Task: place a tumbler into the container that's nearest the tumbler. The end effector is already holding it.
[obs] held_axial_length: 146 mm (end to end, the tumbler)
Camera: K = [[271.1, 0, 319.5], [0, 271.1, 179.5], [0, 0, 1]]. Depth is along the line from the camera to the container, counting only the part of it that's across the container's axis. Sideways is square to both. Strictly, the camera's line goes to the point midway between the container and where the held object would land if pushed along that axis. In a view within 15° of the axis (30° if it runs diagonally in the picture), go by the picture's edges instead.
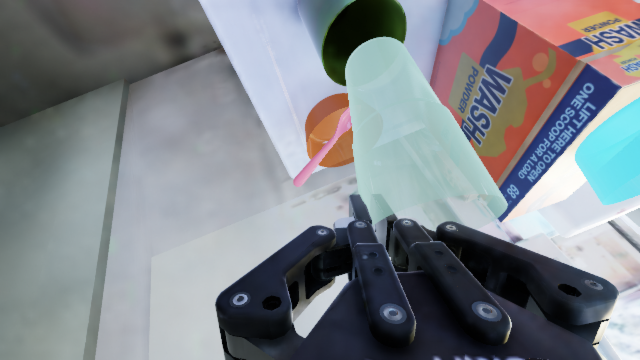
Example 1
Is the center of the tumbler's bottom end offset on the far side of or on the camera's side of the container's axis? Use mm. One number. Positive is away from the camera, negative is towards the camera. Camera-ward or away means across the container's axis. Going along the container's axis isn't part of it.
12.0
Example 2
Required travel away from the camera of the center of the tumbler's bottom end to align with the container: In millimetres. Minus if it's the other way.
-12.0
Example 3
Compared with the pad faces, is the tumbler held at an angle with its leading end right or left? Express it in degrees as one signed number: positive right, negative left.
-5
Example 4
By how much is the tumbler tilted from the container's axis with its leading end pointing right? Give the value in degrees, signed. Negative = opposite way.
13
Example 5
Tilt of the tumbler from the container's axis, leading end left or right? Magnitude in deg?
13 deg right
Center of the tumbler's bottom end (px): (375, 65)
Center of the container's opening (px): (364, 45)
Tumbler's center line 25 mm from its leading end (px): (382, 85)
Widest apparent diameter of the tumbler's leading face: 66 px
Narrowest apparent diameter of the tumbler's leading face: 49 px
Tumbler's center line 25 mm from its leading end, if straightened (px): (389, 82)
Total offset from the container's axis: 12.5 mm
